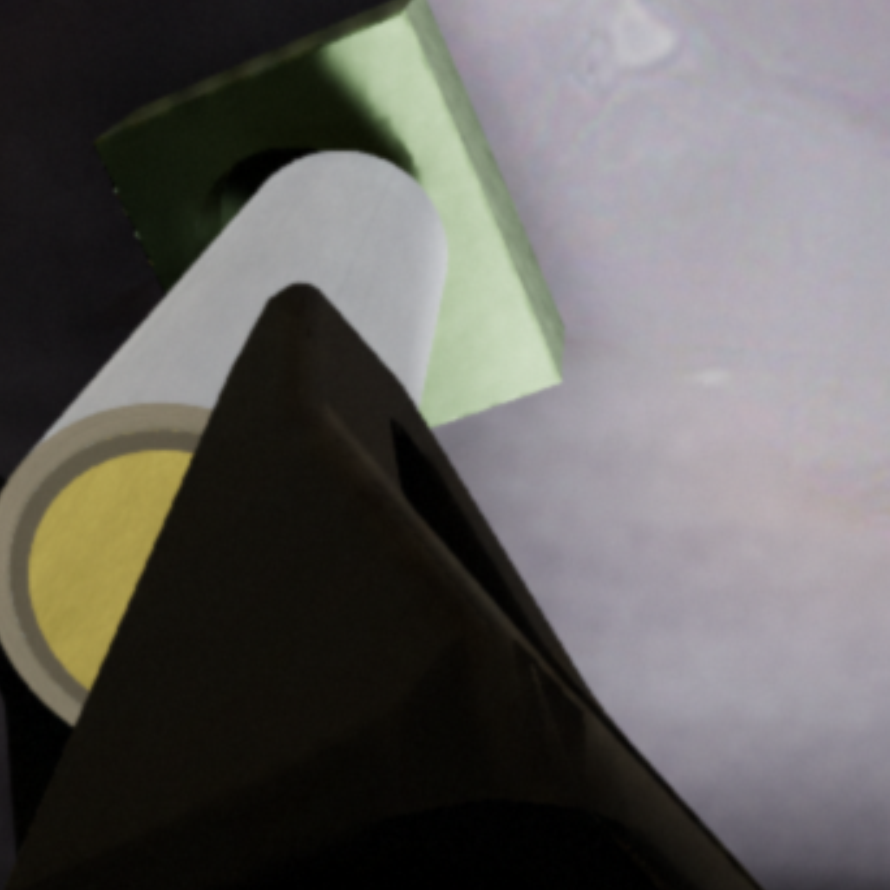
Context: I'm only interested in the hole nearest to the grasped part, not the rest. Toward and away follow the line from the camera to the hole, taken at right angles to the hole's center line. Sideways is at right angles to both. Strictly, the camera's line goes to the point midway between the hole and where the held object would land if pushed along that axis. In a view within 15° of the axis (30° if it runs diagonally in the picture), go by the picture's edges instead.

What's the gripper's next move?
Swing the grasped part's tail end 4 deg away from the viewer, pivoting on its leading end. Shift the grasped part 6 mm to the left and 6 mm away from the viewer. Then guide it straight in.
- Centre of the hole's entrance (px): [295, 247]
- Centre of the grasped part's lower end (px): [342, 254]
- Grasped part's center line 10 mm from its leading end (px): [334, 271]
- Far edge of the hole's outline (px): [248, 331]
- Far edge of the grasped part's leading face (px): [292, 341]
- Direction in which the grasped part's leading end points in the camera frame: [0.16, -0.28, 0.95]
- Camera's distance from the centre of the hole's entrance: 23.0 cm
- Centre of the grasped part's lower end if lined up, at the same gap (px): [281, 269]
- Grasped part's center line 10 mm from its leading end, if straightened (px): [331, 276]
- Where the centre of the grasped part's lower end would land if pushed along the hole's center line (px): [353, 233]
